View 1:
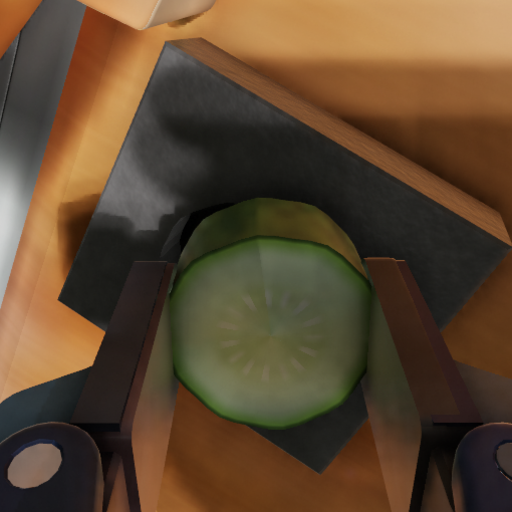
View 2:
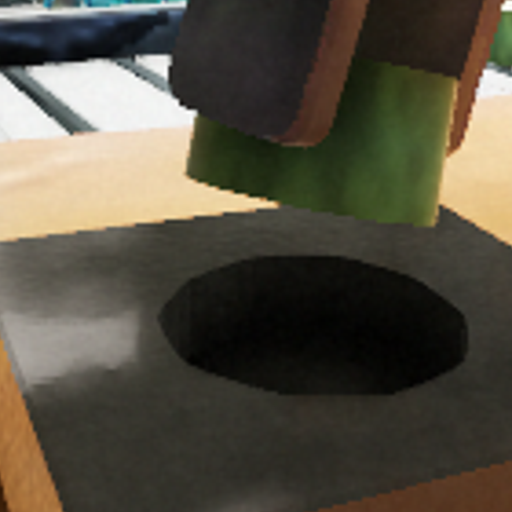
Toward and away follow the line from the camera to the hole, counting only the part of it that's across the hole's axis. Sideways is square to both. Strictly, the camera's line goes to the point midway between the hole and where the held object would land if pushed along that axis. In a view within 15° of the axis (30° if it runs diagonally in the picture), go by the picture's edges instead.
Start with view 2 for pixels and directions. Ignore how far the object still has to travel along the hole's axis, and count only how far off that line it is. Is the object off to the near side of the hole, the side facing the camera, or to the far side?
far
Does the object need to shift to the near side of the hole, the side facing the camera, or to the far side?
near
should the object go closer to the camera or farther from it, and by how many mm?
closer to the camera, 13 mm
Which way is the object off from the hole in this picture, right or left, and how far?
Left, 1 mm
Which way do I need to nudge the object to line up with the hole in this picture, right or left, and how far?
Right, 1 mm
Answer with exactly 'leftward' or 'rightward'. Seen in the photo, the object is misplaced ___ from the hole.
leftward
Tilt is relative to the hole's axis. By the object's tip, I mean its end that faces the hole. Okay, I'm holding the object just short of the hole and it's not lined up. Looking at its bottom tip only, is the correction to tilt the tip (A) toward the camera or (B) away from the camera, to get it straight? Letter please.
B
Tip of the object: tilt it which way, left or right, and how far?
8° to the right
